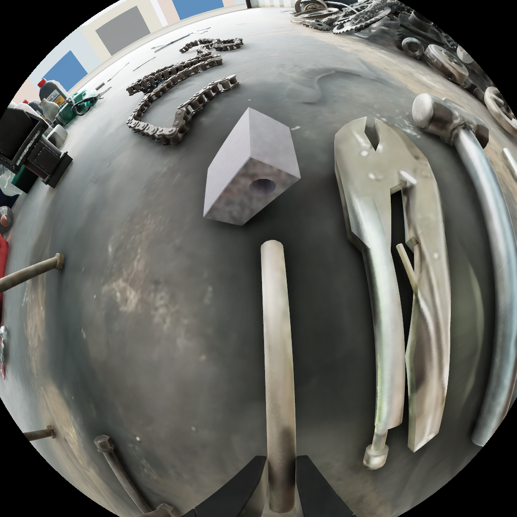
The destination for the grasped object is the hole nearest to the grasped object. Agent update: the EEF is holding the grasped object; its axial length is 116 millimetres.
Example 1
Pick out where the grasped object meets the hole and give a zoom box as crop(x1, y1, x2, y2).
crop(160, 160, 350, 350)
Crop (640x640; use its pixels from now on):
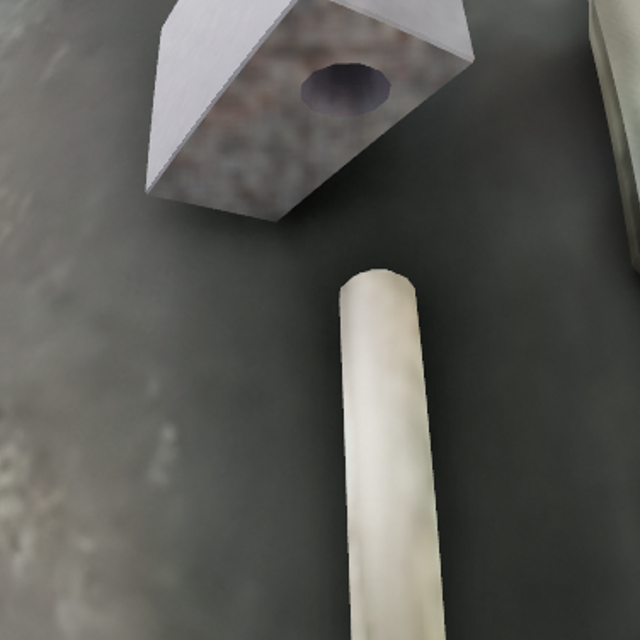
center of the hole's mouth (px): [345, 91]
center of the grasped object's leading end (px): [376, 285]
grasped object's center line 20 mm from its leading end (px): [385, 424]
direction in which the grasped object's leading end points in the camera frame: [-0.03, -0.86, 0.51]
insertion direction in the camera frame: [-0.05, -0.95, 0.29]
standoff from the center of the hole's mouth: 19.5 mm
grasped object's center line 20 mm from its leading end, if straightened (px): [386, 434]
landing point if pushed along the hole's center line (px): [366, 161]
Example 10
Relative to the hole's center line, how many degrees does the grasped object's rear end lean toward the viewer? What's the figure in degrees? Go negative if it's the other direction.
13
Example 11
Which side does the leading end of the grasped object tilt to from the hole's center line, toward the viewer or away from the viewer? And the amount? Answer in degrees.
13° away
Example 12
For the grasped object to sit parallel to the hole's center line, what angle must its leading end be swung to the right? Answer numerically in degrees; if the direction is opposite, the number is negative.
0
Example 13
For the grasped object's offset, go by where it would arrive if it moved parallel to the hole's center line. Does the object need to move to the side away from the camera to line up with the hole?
No
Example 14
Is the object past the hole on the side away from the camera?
Yes
